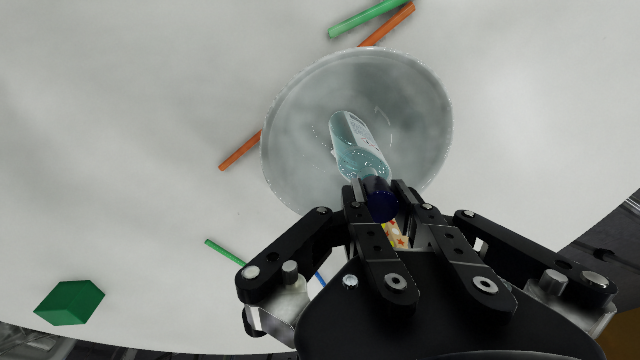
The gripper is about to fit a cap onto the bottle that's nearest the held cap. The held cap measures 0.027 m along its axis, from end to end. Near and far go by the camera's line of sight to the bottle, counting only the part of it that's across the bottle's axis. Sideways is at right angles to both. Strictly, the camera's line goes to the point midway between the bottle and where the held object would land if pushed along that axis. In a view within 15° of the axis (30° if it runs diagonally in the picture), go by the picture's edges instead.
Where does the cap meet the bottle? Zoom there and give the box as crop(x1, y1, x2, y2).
crop(310, 140, 410, 240)
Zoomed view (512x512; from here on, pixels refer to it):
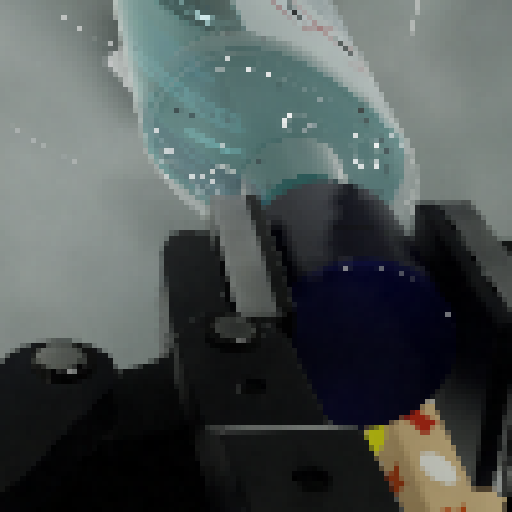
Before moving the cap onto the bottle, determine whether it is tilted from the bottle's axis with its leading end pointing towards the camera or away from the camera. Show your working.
If it were straight, the cap would be seen about 41° from end-on
It's seen about 28° from end-on
Its back end leans 41 - 28 = 13° towards the camera, so its leading end points away from the camera
Answer: away
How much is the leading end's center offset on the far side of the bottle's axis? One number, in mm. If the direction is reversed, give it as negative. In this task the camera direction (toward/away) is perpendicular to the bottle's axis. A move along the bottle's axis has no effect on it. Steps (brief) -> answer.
Leading end at (321, 256), bottle at (291, 180)
Gap along the axis ≈ 13.5 mm
Pushed straight on, it lands at (300, 201)
Its miss has a component of 22.9 px away from the camera
Scale that way ≈ 5.18 px/mm
Offset = 22.9 / 5.18 = 4.4 mm
Answer: 4.4
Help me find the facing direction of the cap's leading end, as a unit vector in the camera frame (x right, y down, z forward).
[0.03, -0.40, 0.92]
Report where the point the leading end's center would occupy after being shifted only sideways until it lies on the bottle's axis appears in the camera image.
(313, 234)
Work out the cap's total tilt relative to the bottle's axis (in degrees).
13
